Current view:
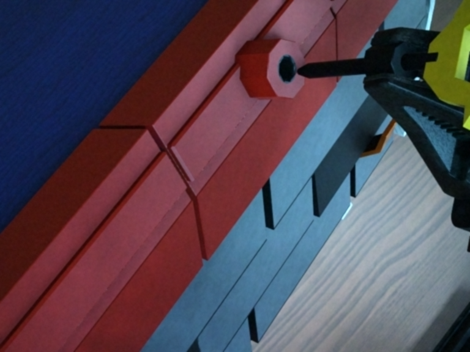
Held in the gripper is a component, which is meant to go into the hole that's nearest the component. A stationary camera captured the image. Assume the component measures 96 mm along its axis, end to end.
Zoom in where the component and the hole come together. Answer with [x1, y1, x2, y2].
[270, 0, 390, 120]
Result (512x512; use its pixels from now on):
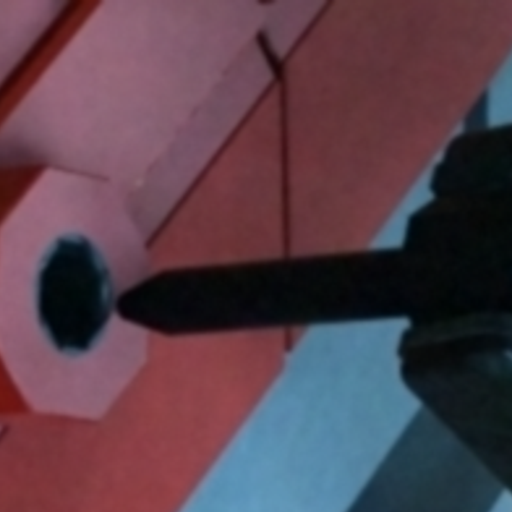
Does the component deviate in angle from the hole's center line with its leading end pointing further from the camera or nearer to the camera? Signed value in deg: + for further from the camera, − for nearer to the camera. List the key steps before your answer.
If it were straight, the component would be seen about 51° from end-on
It's seen about 43° from end-on
Its back end leans 51 - 43 = 8° nearer to the camera, so its leading end points further from the camera
So: +8
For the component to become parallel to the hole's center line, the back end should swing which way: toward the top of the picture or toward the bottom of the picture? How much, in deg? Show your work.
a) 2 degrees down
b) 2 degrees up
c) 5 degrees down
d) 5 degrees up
Leading end at x=124, y=306
30 mm back along its center line: x=367, y=285
If it were straight, that would be at x=399, y=295
The difference has a component of 11.1 px toward the top of the picture
At about 11.86 px/mm, that's 11.1 / 11.86 = 0.9 mm
Its back end leans asin(0.9 / 30) = 2° that way, so its leading end points toward the bottom of the picture
So: a
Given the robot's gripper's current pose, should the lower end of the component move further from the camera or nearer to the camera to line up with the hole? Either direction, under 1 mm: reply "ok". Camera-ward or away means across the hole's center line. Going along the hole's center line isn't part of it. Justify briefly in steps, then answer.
Leading end at x=124, y=306, hole at x=73, y=295
Gap along the axis ≈ 2.3 mm
Pushed straight in, it lands at x=104, y=307
Its miss has a component of 30.6 px further from the camera
Scale that way ≈ 7.13 px/mm
Offset = 30.6 / 7.13 = 4.3 mm
So: Nearer
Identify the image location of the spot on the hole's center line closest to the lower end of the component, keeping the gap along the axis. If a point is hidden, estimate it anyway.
x=92, y=294
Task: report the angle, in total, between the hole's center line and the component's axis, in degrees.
8
